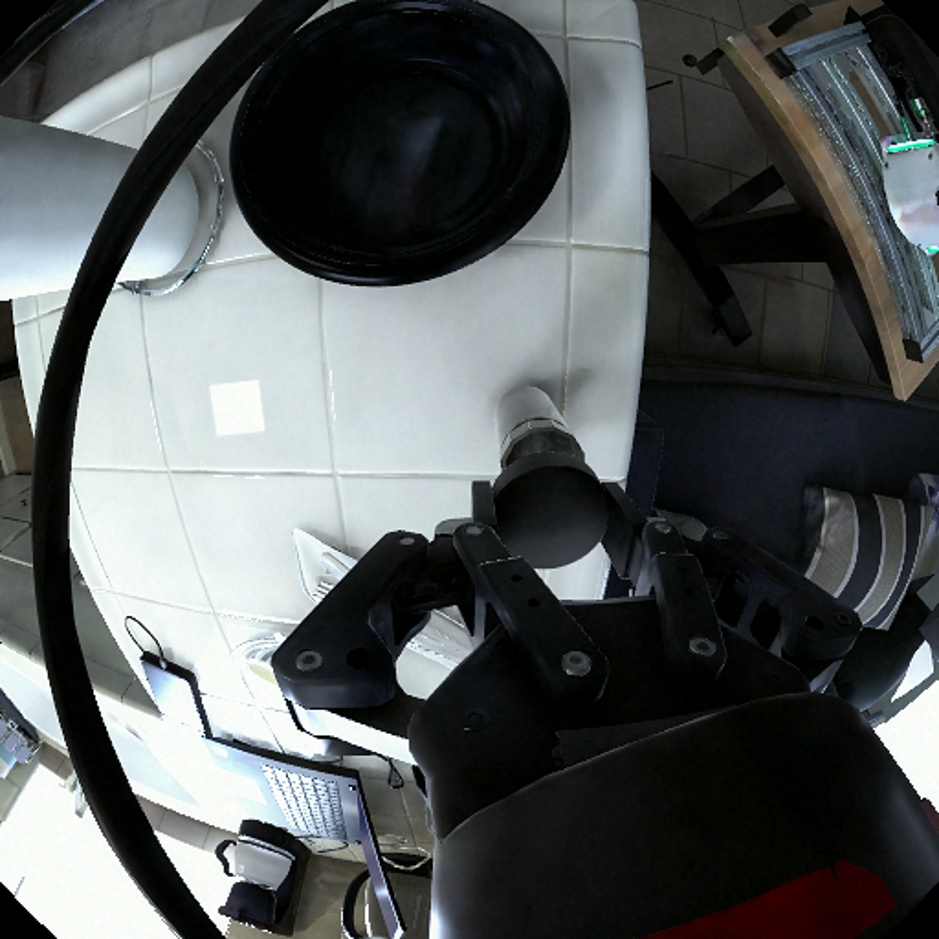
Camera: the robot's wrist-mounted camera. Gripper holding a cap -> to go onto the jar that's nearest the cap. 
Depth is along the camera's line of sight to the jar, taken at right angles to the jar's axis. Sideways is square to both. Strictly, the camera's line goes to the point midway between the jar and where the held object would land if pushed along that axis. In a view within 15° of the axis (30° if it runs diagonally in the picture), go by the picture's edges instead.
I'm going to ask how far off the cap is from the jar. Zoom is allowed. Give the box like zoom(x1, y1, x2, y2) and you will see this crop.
zoom(440, 370, 640, 570)
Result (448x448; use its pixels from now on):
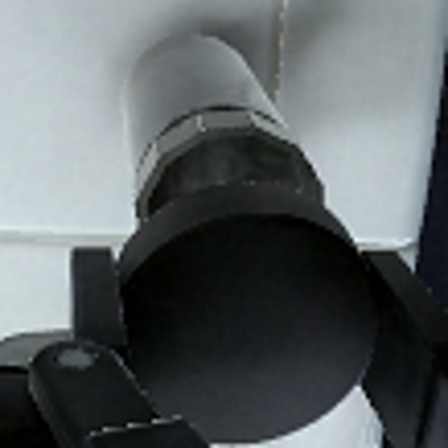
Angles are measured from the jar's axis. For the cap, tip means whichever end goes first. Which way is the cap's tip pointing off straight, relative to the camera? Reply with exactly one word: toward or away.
toward
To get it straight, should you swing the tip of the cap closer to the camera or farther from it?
farther
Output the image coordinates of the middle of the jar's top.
(232, 217)
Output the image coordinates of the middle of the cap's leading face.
(236, 299)
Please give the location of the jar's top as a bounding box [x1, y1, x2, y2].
[136, 125, 324, 302]
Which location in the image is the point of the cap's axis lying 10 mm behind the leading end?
(245, 331)
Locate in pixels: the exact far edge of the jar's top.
(258, 298)
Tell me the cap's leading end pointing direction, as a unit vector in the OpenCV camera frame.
[0.00, -0.46, 0.89]
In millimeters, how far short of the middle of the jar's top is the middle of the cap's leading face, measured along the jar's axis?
33 mm
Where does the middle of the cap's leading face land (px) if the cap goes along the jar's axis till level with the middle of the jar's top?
(213, 223)
